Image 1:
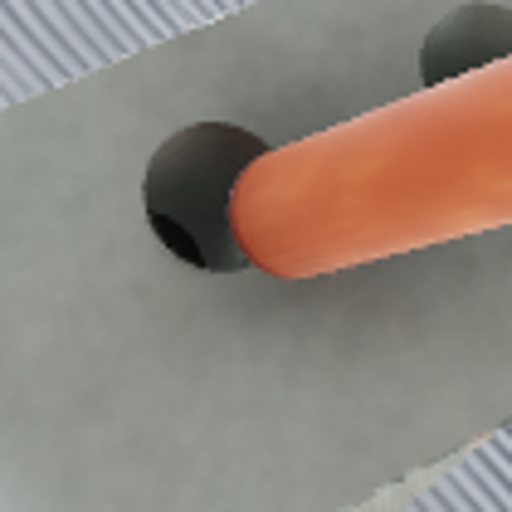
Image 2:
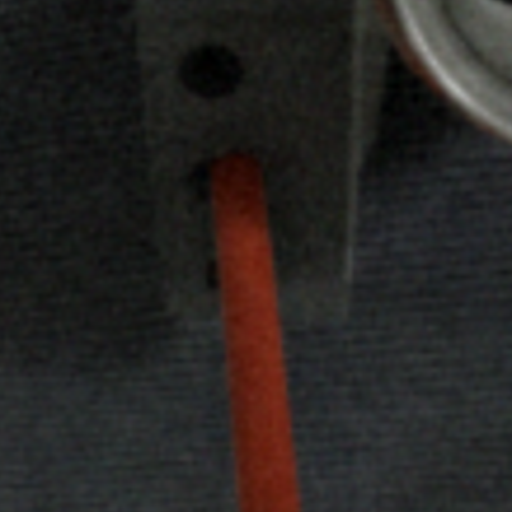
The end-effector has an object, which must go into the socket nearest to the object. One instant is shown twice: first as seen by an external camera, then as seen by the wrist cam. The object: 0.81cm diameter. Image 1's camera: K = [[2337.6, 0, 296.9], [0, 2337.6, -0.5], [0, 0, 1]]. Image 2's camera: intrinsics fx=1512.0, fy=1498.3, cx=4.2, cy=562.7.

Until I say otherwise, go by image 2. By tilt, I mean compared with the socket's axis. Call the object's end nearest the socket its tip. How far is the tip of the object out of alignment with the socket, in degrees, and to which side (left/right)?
9 degrees, left
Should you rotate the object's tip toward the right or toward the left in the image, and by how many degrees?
Toward the right, 9°
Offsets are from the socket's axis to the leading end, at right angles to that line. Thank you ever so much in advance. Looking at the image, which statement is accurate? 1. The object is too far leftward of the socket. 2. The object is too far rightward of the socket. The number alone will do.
2
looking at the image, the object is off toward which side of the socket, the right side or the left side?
the right side
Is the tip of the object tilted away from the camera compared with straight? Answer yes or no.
yes
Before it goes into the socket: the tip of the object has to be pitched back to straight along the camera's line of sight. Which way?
Toward the lens
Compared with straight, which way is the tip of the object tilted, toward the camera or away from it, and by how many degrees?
Away from the camera, 2°
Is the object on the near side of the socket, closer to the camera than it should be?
Yes
